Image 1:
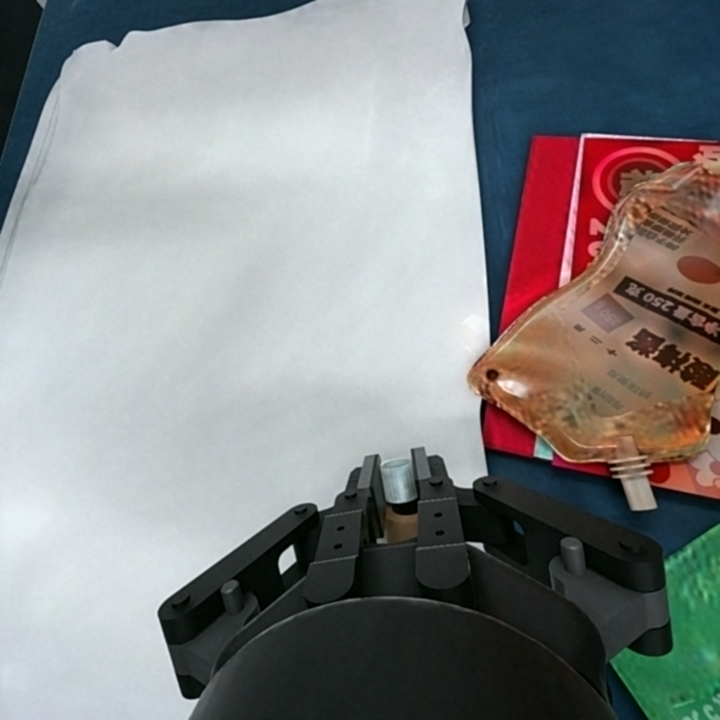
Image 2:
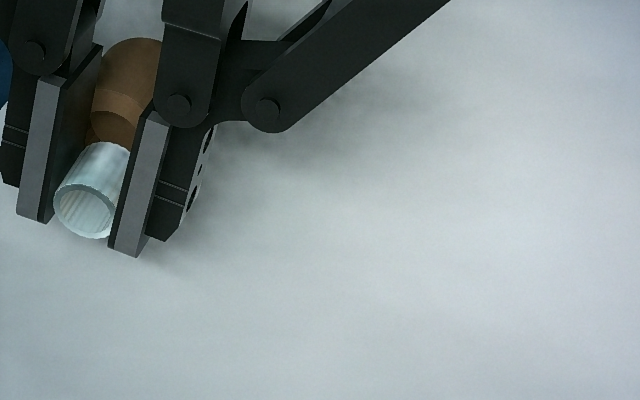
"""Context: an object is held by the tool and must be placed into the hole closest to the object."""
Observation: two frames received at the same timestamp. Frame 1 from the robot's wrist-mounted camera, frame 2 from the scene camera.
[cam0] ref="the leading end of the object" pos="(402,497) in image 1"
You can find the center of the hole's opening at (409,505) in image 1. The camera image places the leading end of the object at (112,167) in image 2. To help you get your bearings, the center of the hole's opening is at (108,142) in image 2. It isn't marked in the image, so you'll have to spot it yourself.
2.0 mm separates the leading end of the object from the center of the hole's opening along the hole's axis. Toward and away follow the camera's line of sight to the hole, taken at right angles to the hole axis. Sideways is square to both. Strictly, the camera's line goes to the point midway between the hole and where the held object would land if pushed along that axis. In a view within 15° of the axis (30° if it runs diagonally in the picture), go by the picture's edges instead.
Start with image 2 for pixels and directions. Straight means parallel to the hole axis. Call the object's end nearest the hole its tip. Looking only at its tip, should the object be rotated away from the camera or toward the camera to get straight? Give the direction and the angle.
Away from the camera, 7°
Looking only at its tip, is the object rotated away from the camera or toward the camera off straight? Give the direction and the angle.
Toward the camera, 7°
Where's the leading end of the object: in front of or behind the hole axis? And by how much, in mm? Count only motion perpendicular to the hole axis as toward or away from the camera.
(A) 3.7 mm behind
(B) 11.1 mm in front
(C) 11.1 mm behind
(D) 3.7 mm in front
A
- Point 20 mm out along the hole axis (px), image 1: (401,464)
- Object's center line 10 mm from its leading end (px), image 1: (398,476)
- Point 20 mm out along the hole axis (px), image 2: (76,185)
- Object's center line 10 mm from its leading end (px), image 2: (96,194)
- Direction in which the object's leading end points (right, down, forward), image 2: [0.28, -0.60, 0.75]
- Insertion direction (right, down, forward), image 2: [0.25, -0.50, 0.83]
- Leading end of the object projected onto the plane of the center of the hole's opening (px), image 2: (115,163)
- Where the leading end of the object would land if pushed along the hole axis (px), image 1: (403,501)
